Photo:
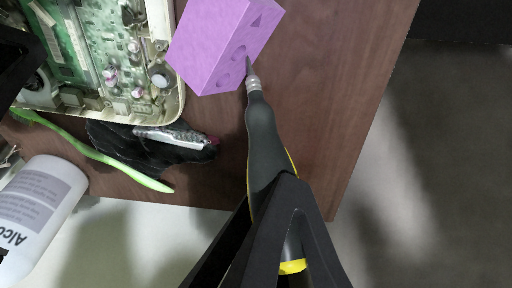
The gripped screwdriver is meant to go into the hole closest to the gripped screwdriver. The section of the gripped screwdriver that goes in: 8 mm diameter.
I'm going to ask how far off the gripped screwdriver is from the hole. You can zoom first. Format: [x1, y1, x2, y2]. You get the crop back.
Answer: [200, 10, 300, 110]
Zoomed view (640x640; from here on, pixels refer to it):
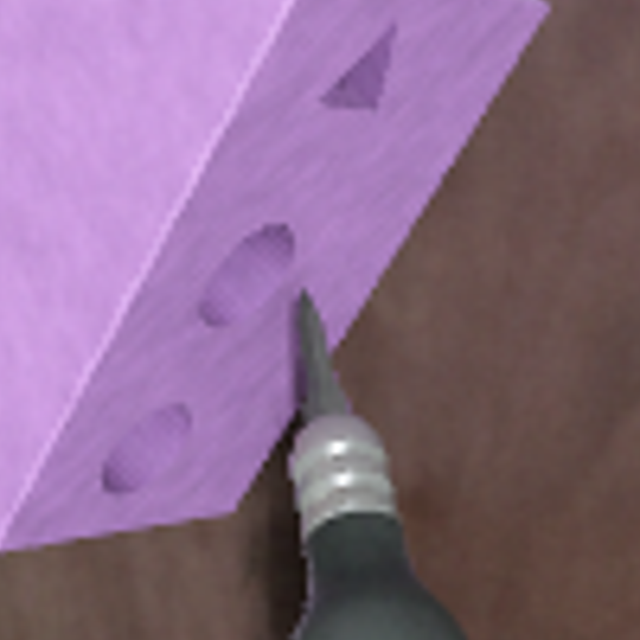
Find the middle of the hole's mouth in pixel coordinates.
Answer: (248, 277)
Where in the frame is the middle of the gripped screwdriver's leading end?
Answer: (304, 292)
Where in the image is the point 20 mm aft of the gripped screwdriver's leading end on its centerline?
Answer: (343, 487)
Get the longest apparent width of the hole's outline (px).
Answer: 126
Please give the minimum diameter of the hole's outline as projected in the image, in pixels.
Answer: 60
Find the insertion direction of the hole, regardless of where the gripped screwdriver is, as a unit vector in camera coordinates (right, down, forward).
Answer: [-0.66, -0.71, 0.23]
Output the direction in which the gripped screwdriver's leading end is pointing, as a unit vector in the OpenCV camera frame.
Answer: [-0.17, -0.90, 0.39]
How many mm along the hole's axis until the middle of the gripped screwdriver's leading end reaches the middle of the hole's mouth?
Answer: 4.6 mm
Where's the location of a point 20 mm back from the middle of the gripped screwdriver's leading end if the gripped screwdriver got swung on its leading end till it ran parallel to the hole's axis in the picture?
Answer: (464, 449)
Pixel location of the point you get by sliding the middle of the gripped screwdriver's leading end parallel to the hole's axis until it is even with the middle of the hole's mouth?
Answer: (268, 256)
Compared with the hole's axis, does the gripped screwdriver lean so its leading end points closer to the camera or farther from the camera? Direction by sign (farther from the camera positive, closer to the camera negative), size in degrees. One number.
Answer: 19
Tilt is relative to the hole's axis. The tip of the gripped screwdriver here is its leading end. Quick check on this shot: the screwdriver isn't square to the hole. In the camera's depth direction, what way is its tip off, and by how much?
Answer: Away from the camera, 19°
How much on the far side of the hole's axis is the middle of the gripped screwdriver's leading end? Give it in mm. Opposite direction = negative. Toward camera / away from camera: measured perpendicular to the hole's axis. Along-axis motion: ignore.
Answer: 0.3
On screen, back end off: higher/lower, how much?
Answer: Lower, 26°
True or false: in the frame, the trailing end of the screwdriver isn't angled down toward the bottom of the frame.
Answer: False
